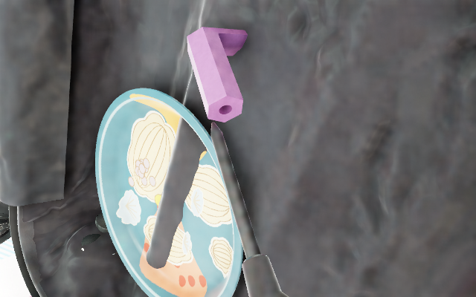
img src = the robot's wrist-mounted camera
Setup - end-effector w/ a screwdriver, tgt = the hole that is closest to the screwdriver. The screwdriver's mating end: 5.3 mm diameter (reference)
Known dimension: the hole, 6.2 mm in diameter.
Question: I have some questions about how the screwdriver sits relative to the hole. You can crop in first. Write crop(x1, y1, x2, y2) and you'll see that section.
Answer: crop(170, 70, 270, 170)
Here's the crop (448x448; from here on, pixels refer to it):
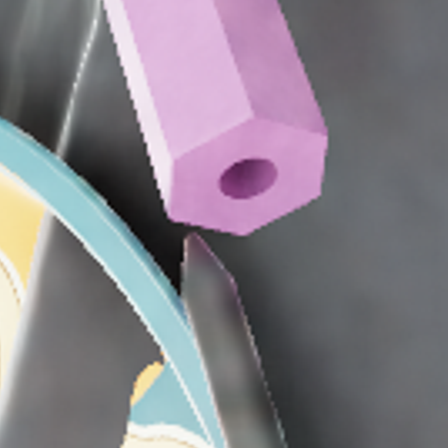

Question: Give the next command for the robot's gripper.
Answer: Tilt the screwdriver's back end 4 degrees further from the camera, pivoting on its leading end. Move the screwdriver 7 mm to the right and 2 mm nearer to the camera. Then guide it straight in.

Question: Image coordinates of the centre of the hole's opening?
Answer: (248, 178)

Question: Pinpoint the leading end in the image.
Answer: (192, 238)

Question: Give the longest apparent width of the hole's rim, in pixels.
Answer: 61 px

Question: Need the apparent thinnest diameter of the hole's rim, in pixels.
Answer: 38 px

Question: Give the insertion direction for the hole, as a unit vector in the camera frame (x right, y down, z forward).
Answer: [-0.27, -0.80, 0.54]

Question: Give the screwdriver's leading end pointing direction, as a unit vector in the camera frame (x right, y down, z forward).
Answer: [-0.26, -0.76, 0.60]

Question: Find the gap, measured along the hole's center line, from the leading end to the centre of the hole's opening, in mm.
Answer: 3 mm

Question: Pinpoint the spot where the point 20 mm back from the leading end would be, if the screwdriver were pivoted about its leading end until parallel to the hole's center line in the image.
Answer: (241, 398)

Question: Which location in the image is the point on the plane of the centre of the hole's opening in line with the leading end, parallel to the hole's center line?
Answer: (184, 213)
